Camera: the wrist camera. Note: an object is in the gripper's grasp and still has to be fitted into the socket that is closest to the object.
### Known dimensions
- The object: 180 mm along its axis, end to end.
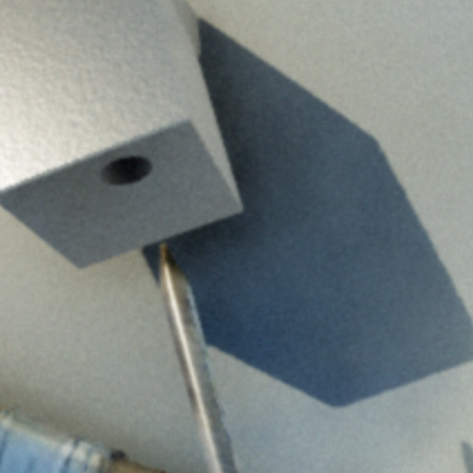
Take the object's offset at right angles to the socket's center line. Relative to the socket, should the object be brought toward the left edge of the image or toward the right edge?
It should be brought toward the left edge.

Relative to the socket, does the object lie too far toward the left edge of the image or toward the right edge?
It lies too far toward the right edge.

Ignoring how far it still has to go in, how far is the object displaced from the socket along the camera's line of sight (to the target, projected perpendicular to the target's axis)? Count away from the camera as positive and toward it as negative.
-2.9 mm

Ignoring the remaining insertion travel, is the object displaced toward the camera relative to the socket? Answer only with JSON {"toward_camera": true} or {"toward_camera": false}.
{"toward_camera": true}

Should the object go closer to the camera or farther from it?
Farther
